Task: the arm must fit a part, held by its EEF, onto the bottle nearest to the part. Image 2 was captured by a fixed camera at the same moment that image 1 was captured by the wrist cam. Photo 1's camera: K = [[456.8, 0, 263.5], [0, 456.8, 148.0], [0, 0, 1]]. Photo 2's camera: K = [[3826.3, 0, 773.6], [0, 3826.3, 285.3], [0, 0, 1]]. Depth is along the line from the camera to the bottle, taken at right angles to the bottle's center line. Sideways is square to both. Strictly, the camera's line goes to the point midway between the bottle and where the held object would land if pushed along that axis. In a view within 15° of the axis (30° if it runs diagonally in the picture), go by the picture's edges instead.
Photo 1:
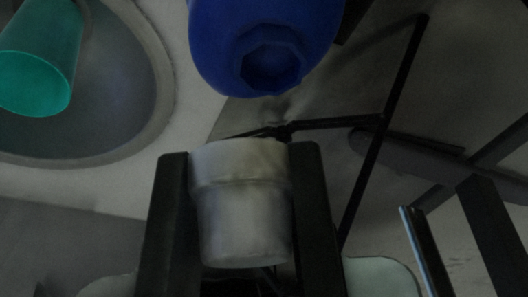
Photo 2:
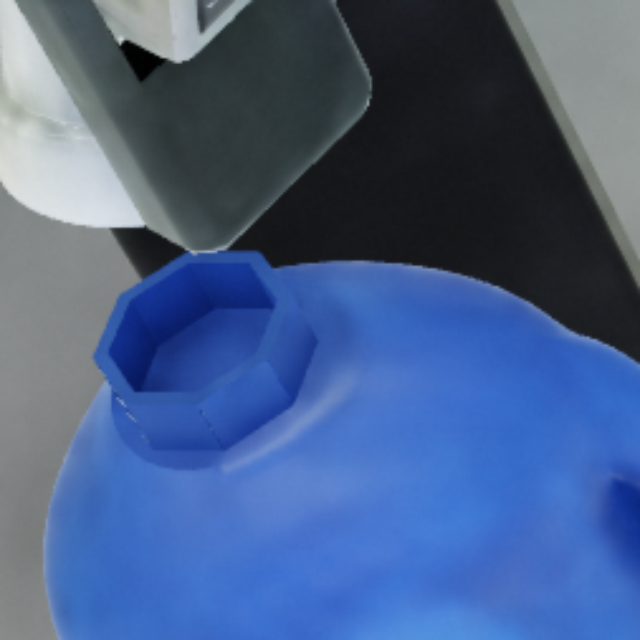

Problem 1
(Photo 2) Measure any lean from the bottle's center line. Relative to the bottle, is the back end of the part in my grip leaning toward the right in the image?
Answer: Yes

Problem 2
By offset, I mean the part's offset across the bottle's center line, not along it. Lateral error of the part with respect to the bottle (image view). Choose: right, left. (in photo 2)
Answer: Right

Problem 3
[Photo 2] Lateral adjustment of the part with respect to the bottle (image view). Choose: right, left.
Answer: Left

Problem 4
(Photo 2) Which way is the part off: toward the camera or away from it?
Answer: Toward the camera, 7.4 mm.

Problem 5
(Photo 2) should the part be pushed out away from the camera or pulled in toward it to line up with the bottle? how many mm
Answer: pushed out away from the camera, 7.4 mm

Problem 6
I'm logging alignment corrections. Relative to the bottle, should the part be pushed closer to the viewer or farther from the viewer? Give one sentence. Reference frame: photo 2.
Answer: It should be pushed farther from the viewer.

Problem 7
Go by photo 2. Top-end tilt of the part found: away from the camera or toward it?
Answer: The top end is tilted 5.3° away from the camera.

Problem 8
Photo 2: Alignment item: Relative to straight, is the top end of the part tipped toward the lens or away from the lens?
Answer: The top end is tipped 5.3° away from the lens.

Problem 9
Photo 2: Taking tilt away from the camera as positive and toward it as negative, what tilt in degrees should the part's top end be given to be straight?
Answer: -5.3°
